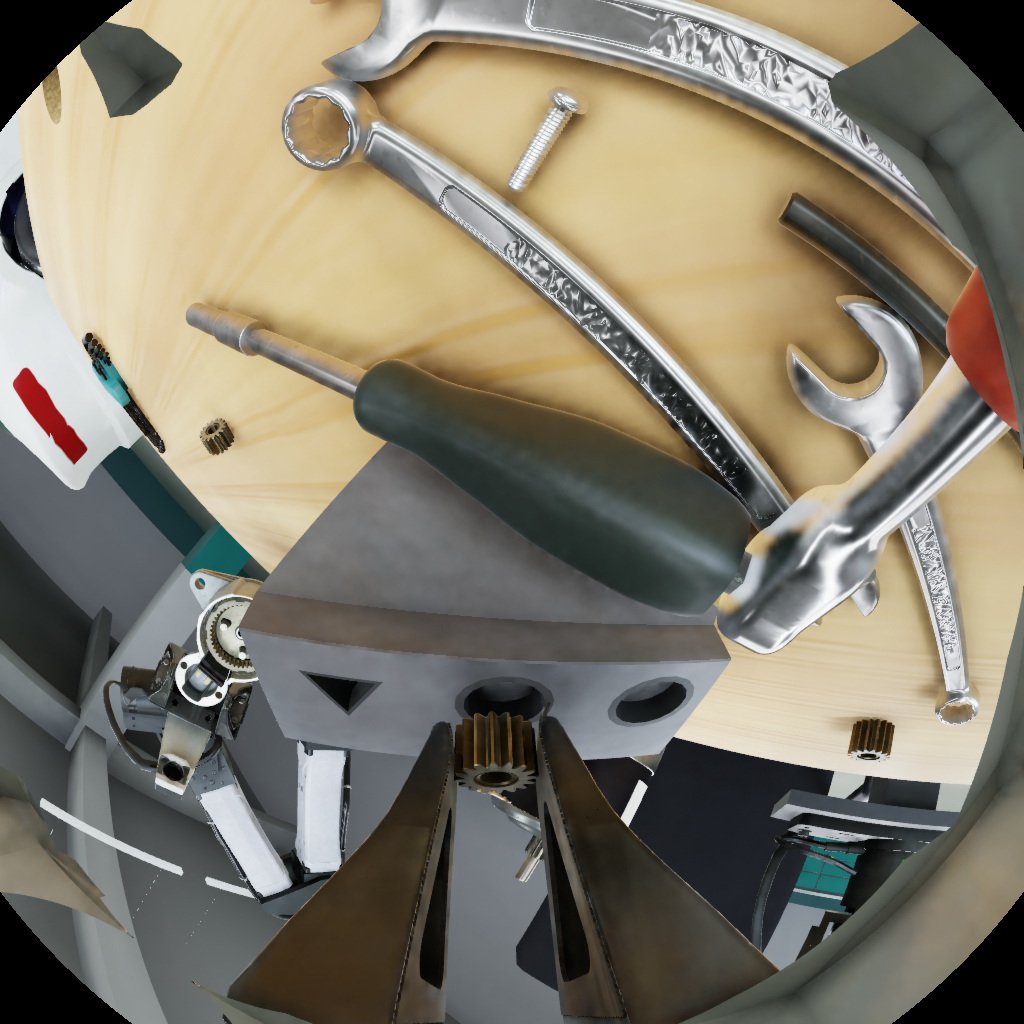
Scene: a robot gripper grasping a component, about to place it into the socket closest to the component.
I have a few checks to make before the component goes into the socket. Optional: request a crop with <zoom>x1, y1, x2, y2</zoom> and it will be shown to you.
<zoom>380, 600, 590, 810</zoom>
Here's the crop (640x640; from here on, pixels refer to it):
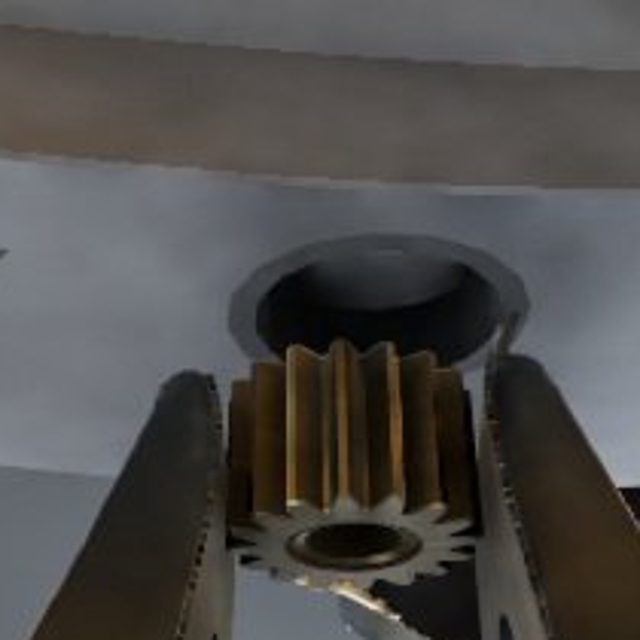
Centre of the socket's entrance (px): x=379, y=320
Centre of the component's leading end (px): x=349, y=397
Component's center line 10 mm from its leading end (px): x=352, y=512
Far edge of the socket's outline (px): x=381, y=381
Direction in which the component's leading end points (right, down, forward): [-0.05, -0.54, 0.84]
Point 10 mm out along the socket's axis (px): x=385, y=424
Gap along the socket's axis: 8.4 mm
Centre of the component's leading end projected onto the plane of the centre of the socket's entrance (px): x=345, y=309
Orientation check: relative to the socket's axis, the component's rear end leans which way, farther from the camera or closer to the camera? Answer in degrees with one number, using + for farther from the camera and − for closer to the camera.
+1
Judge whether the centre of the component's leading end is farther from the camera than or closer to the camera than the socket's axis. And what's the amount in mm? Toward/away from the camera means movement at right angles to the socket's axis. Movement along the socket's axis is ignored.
2.0 mm closer
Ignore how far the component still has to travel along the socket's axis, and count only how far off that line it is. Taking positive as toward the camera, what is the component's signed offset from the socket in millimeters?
+2.0 mm
